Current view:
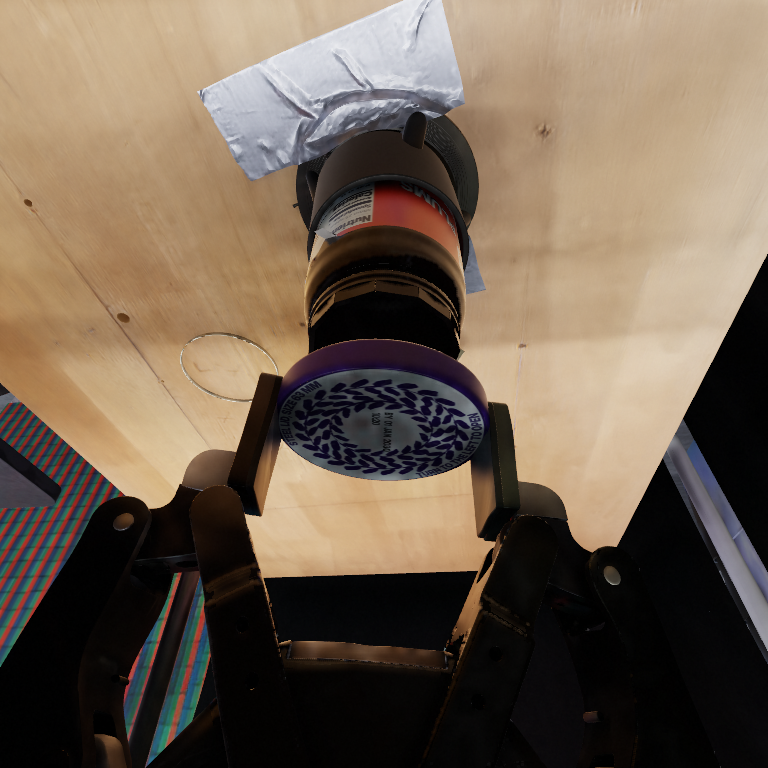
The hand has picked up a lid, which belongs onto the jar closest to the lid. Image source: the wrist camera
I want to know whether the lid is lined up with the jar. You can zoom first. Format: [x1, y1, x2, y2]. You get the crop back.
[230, 140, 620, 530]
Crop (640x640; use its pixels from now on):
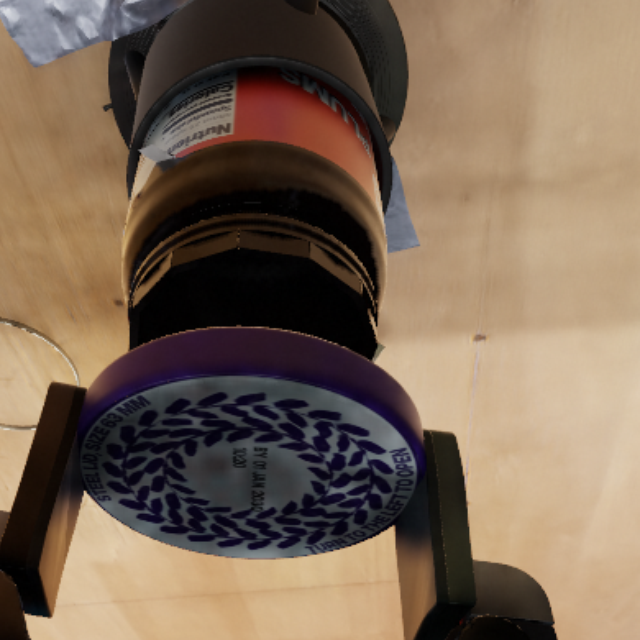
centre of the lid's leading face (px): [250, 439]
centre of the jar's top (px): [252, 350]
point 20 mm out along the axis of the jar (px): [250, 413]
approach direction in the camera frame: [0.02, -0.73, 0.68]
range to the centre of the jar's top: 17.8 cm
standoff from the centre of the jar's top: 3.58 cm
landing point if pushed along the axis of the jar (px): [254, 319]
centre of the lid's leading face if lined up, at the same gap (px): [248, 470]
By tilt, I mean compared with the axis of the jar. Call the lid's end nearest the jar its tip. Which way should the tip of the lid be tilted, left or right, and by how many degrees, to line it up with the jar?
Left, 2 degrees
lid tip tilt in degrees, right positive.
2
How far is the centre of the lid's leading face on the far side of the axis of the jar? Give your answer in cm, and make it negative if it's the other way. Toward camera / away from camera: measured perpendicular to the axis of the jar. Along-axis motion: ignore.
-1.00
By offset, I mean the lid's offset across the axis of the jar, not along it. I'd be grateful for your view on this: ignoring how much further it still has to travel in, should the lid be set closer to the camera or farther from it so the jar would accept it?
farther
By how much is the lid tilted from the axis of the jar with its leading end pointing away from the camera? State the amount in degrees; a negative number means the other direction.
-6
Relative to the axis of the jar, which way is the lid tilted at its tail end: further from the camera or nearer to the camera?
further
